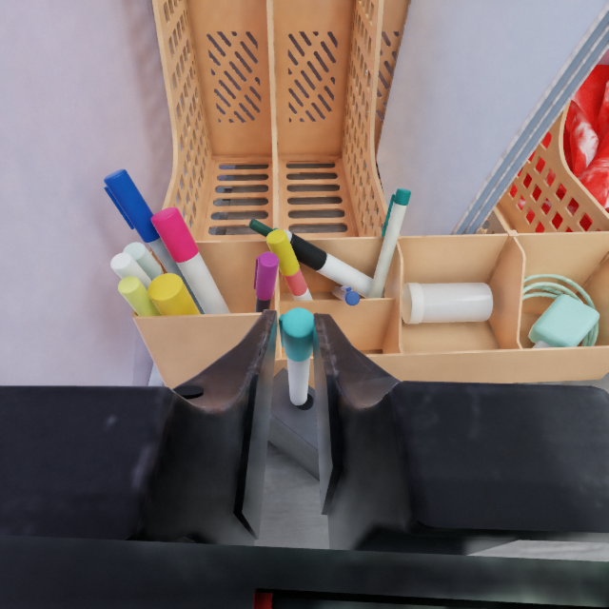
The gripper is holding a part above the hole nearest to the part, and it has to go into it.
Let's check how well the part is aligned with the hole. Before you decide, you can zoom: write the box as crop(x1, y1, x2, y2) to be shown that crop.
crop(240, 330, 340, 430)
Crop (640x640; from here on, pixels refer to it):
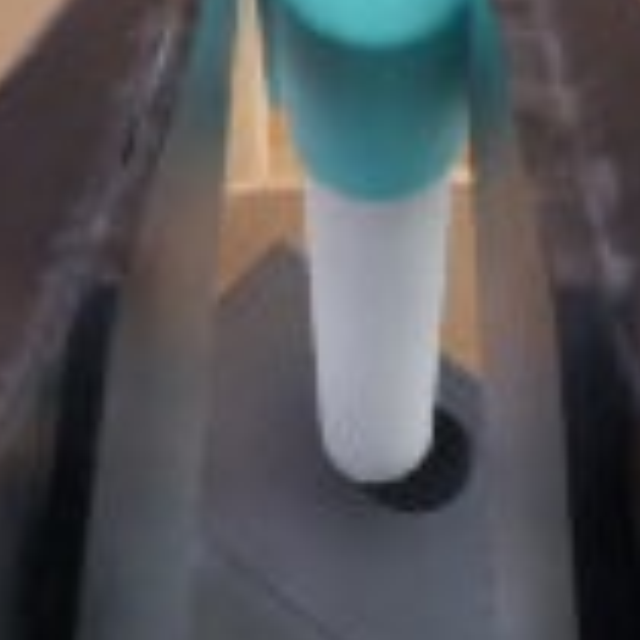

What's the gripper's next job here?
Tilt the part's back end 14.3° away from the camera, pivoting on its leading end. Shift the part 3.4 mm right. Then push it straight in.

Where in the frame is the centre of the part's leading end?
(376, 431)

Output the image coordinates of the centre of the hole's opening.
(413, 457)

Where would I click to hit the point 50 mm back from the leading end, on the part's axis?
(376, 263)

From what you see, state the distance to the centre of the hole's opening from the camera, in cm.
24.8 cm

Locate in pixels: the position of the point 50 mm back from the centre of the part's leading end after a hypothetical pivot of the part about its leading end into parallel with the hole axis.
(378, 114)

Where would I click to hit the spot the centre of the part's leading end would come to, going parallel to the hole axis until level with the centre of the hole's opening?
(376, 452)
